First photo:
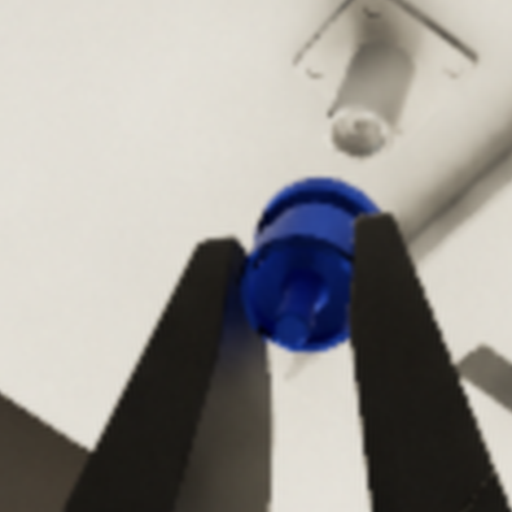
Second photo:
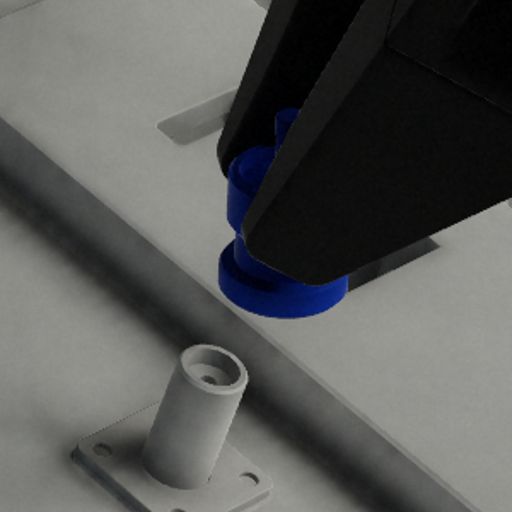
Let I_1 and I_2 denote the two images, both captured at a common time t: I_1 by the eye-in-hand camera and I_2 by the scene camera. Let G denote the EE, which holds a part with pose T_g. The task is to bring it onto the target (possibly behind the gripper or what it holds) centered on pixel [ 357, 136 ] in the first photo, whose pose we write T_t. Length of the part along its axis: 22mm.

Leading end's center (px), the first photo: (323, 236)
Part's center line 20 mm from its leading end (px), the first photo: (294, 320)
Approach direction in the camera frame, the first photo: [0.27, -0.66, 0.70]
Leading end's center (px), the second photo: (282, 285)
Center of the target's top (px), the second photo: (213, 367)
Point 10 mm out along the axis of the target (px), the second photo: (239, 301)
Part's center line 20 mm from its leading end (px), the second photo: (291, 131)
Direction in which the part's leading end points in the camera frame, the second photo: [-0.06, 0.85, 0.52]
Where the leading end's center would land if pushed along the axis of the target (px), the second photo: (244, 380)
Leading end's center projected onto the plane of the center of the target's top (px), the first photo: (351, 161)
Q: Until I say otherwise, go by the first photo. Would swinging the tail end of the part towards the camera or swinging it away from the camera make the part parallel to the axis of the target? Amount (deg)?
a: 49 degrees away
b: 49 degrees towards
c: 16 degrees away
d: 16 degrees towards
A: c
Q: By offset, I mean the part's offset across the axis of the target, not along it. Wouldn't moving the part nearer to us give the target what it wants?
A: Yes
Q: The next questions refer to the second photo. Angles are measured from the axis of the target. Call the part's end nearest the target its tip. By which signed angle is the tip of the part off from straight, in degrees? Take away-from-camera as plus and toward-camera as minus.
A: -3°
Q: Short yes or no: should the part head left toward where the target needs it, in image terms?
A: Yes
